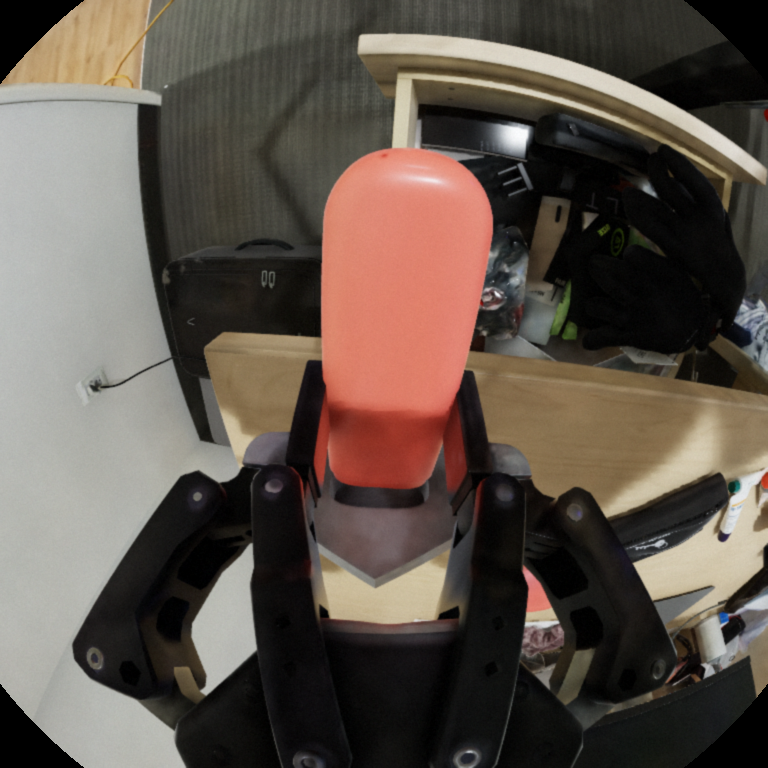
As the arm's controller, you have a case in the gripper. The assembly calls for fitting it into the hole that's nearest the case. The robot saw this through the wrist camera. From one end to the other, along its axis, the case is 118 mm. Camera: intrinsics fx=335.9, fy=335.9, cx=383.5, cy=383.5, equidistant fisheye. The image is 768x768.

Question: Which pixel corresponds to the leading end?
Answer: (380,469)

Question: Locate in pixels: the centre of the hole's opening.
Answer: (379,486)

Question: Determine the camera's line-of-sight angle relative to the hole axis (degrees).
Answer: 28 degrees

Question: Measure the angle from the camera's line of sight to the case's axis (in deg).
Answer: 30 degrees

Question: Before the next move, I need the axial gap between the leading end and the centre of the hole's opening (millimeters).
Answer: 7.6 mm

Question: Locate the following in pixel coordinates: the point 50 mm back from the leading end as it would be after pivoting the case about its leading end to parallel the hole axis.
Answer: (381,386)

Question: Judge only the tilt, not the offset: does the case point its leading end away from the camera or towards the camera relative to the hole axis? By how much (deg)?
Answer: Away, 1 degree

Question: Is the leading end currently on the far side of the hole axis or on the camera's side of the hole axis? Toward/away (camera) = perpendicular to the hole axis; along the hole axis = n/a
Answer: Far side

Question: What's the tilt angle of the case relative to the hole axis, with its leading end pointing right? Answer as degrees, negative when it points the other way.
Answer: -3

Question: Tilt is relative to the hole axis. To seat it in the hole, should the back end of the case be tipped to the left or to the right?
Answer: left

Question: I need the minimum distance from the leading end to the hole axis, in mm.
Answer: 4.2 mm
